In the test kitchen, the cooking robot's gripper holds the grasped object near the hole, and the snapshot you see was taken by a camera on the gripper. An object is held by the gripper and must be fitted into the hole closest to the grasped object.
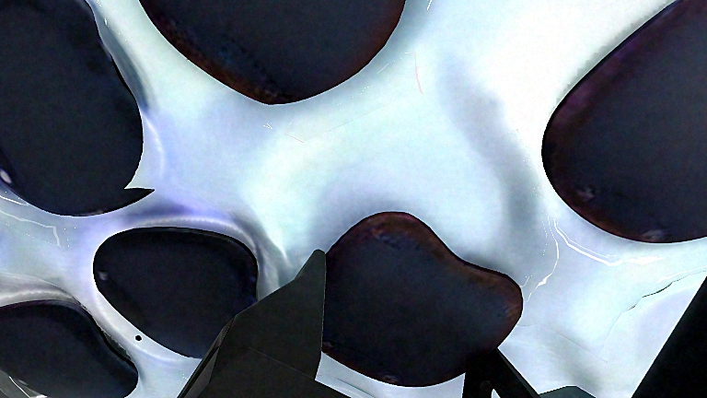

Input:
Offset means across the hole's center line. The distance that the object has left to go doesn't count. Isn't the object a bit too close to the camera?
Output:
No
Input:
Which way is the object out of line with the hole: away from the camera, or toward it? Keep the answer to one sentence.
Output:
It is out of line away from the camera.
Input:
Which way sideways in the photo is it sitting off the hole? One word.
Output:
left
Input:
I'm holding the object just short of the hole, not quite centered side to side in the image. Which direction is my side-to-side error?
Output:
Leftward.
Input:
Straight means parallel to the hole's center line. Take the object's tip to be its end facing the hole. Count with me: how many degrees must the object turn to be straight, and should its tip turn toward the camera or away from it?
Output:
2 degrees, toward the camera.
